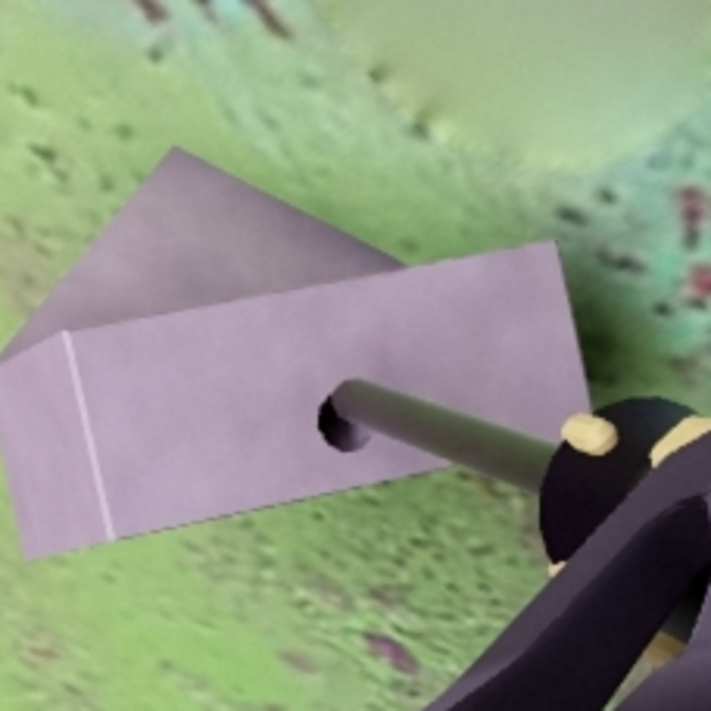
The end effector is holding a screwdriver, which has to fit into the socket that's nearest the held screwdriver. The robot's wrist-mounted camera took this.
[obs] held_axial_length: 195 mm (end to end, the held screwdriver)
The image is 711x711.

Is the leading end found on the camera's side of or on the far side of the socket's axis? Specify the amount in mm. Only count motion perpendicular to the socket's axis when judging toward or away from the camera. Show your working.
Leading end at (331, 391), socket at (346, 421)
Gap along the axis ≈ 6.0 mm
Pushed straight in, it lands at (315, 397)
Its miss has a component of 22.7 px towards the camera
Scale that way ≈ 6.57 px/mm
Offset = 22.7 / 6.57 = 3.5 mm
Final answer: 3.5 mm to the camera's side

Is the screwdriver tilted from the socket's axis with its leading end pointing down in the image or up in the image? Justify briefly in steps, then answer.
Leading end at (331, 391)
50 mm back along its center line: (457, 438)
If it were straight, that would be at (494, 338)
The difference has a component of 84.2 px down in the image
At about 8.53 px/mm, that's 84.2 / 8.53 = 9.9 mm
Its tail end leans asin(9.9 / 50) = 11° that way, so its leading end points up in the image
Final answer: up

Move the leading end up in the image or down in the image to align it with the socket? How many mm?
4.5 mm down

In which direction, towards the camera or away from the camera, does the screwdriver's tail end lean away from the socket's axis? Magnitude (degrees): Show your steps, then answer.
Leading end at (331, 391)
50 mm back along its center line: (457, 438)
If it were straight, that would be at (494, 338)
The difference has a component of 57.6 px towards the camera
At about 7.67 px/mm, that's 57.6 / 7.67 = 7.5 mm
Its tail end leans asin(7.5 / 50) = 9° that way, so its leading end points away from the camera
Final answer: 9 degrees towards
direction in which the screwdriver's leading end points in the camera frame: [-0.24, -0.21, 0.95]
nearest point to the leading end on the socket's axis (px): (363, 416)
